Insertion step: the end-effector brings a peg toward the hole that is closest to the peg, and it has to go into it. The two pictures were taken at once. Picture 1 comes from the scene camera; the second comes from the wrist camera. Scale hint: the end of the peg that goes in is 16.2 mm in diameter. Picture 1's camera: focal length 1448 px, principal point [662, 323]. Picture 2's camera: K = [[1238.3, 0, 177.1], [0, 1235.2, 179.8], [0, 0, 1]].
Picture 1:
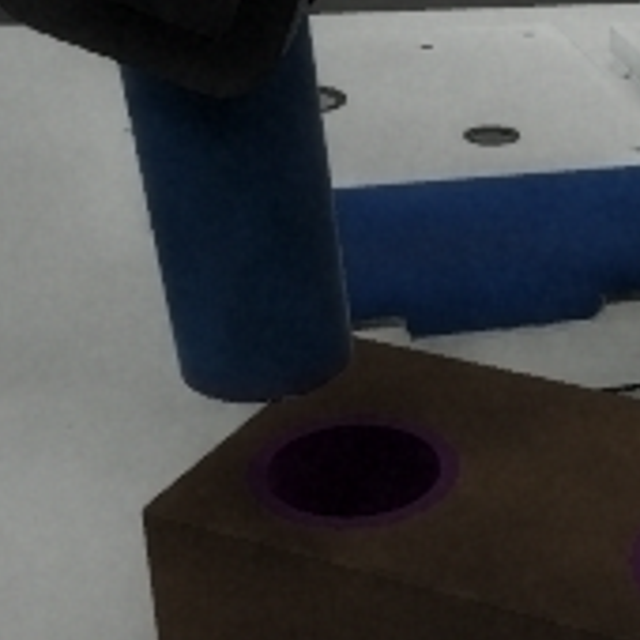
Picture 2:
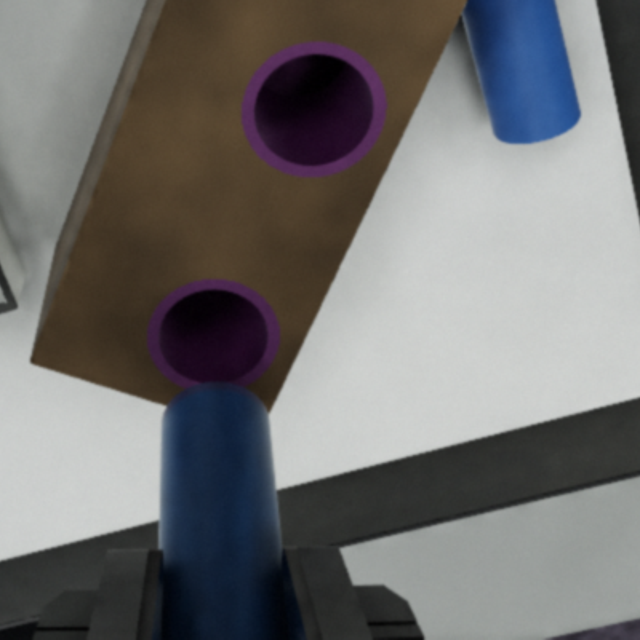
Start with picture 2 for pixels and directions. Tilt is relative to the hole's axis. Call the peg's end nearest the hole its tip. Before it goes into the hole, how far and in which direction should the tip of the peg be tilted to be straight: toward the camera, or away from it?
4° away from the camera
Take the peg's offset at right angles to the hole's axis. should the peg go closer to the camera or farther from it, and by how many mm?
closer to the camera, 7.5 mm
